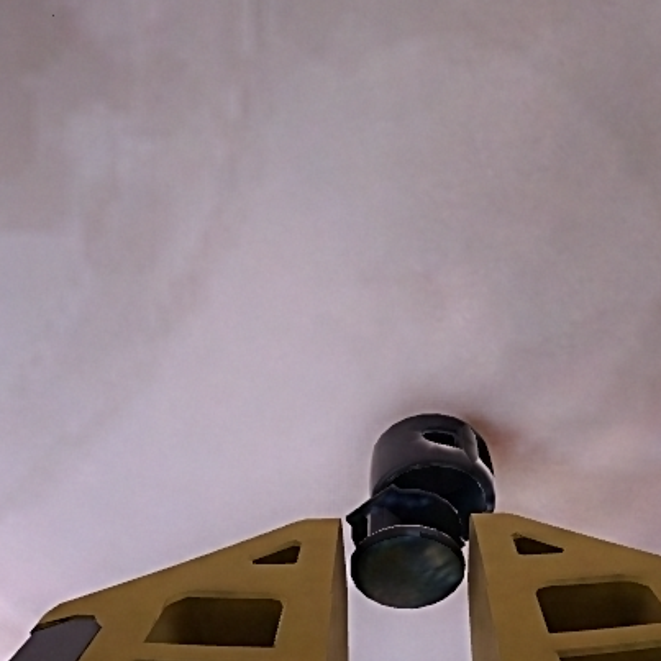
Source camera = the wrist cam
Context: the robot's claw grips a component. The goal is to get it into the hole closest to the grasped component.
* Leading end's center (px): (406, 528)
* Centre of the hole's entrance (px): (433, 507)
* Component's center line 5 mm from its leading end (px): (407, 557)
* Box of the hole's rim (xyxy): [381, 467, 484, 544]
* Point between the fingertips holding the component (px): (406, 541)
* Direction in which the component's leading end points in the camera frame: [-0.05, -0.42, 0.90]
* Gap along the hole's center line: 6.3 mm
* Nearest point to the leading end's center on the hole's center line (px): (435, 541)
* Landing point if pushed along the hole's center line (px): (405, 494)
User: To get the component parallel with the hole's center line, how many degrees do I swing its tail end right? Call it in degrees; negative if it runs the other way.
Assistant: 0
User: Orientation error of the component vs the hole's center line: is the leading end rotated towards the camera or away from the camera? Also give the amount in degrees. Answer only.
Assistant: 1° towards
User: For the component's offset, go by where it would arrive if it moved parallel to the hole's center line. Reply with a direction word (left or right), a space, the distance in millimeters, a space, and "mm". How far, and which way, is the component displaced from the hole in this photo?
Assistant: left 3.5 mm
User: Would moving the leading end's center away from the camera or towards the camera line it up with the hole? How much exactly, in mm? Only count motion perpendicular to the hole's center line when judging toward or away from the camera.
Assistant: 2.4 mm away
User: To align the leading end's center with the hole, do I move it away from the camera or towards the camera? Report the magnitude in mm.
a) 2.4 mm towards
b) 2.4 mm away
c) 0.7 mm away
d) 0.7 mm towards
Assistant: b
